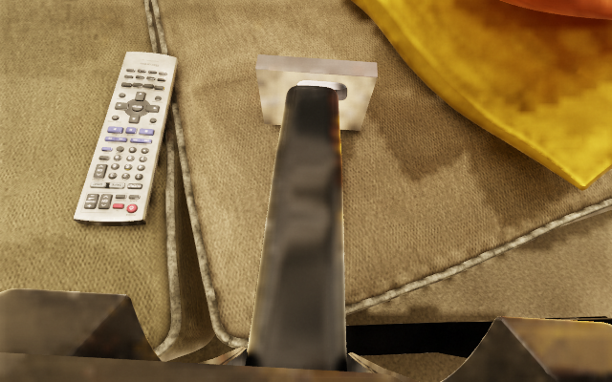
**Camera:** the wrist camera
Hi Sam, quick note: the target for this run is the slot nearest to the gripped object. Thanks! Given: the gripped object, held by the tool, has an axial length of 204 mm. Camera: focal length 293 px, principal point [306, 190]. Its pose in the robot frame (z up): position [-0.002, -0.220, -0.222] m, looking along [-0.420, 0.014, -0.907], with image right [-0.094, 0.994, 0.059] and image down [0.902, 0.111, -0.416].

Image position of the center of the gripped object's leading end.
[312, 93]

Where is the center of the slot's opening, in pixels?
[321, 91]

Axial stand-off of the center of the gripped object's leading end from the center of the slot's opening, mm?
5.4 mm

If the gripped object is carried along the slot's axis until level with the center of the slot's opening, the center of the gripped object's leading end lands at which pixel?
[313, 88]

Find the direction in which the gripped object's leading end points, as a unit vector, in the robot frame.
[-0.99, -0.03, -0.11]

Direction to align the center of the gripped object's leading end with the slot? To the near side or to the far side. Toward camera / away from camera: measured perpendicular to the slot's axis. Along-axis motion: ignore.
Far side

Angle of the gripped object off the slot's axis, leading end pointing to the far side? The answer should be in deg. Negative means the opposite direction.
+6
